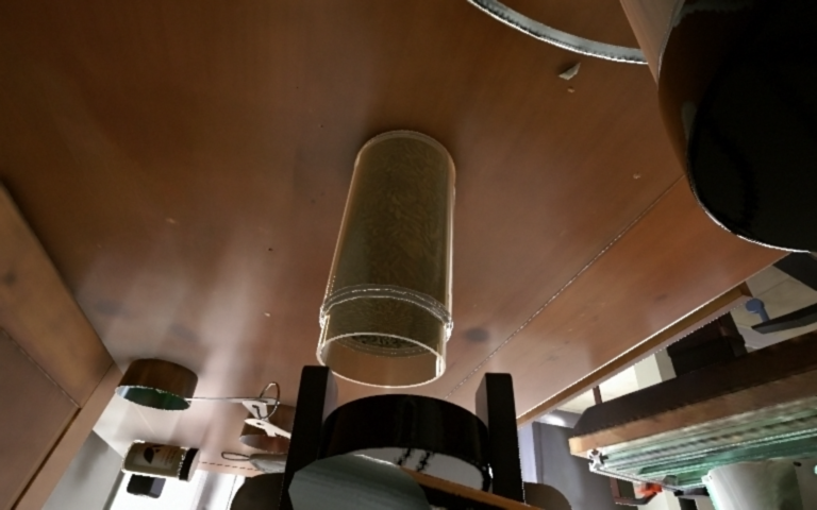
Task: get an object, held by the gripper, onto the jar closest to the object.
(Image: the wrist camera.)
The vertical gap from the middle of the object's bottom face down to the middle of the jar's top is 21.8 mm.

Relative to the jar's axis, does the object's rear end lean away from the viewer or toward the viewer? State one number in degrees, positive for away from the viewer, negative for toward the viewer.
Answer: -10.8

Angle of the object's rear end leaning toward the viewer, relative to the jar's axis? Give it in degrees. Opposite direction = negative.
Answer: 10.8

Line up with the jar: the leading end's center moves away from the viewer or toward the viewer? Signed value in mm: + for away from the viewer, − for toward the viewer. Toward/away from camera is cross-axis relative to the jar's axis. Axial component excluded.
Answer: 3.2

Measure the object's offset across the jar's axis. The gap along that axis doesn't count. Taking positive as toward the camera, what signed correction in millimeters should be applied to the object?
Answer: -3.2 mm
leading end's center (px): (405, 437)
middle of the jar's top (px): (380, 363)
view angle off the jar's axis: 66.6°
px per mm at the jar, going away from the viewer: 1.3
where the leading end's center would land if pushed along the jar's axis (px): (412, 362)
